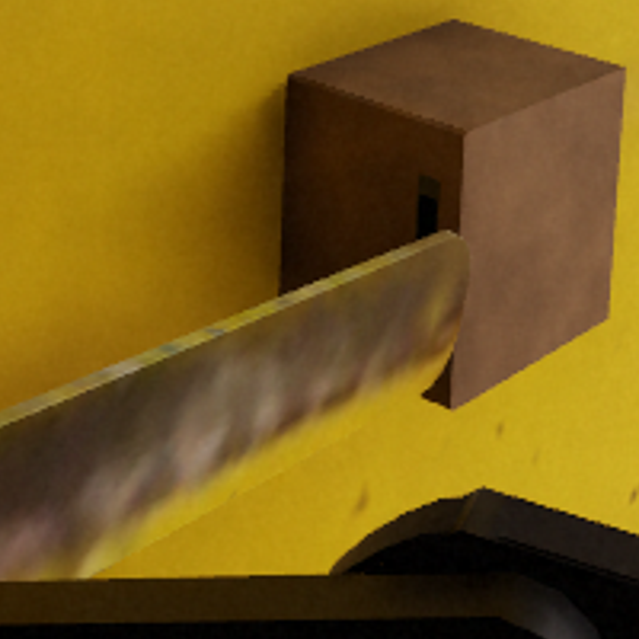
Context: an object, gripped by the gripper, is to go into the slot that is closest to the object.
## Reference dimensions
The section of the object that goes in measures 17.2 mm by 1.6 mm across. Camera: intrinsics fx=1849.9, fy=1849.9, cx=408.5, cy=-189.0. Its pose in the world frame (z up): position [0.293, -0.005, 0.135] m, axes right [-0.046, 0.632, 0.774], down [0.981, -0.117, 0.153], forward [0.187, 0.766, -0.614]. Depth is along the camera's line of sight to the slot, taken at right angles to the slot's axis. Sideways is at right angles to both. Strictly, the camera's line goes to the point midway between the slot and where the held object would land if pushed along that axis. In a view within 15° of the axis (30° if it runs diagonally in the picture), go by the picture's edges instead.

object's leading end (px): (459, 299)
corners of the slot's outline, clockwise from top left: (419, 193), (437, 199), (429, 356), (411, 349)
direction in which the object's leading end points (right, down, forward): [0.50, 0.00, 0.86]
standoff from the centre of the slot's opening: 1.1 mm
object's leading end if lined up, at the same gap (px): (417, 278)
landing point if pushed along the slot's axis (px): (465, 295)

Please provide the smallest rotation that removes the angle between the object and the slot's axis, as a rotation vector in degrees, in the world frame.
[8, 0, 8]

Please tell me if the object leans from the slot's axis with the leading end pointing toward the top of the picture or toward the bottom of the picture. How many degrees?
1.4° down

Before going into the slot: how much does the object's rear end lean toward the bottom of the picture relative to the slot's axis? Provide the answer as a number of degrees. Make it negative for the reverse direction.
-1.4

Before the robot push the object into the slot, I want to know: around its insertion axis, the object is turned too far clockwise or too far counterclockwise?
Too far clockwise

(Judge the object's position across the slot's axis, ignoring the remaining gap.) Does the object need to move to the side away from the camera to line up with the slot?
Yes

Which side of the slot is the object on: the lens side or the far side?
the lens side

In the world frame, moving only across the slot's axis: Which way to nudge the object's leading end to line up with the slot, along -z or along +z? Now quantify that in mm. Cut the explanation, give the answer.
5.7 mm -z

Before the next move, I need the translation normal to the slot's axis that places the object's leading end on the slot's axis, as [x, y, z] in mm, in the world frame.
[-0.5, 0.0, -5.7]

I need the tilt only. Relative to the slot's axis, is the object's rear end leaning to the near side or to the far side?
near side

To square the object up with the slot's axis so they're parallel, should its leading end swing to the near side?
yes
